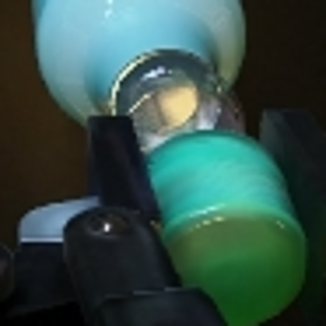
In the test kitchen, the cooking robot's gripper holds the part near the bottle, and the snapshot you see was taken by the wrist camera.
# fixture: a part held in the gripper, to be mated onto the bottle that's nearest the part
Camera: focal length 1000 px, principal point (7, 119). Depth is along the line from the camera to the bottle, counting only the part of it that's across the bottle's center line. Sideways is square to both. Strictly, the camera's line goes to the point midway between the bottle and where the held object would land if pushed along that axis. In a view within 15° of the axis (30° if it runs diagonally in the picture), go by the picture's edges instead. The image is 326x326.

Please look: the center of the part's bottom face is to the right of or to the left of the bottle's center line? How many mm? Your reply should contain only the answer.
0 mm
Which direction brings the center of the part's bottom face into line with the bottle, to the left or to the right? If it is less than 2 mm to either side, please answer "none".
none
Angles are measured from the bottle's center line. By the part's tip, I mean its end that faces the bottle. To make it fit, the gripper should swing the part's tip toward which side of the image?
Left
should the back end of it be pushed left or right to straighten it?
right
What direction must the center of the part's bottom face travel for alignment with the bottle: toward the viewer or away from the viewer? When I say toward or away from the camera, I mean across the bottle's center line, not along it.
toward
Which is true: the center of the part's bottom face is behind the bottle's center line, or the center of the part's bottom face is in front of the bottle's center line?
behind
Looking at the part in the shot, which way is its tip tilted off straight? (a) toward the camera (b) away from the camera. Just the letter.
a
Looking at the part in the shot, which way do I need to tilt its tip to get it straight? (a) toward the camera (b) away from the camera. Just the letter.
b
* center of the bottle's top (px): (193, 174)
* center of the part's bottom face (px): (202, 194)
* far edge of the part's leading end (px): (226, 250)
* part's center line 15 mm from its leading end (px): (221, 251)
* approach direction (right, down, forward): [-0.01, -0.39, 0.92]
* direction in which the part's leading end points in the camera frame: [-0.02, -0.51, 0.86]
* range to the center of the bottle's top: 17.0 cm
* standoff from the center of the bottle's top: 4 mm
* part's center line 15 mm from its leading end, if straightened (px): (221, 240)
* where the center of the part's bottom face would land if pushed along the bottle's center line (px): (198, 182)
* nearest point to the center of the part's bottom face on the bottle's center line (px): (198, 185)
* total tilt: 8°
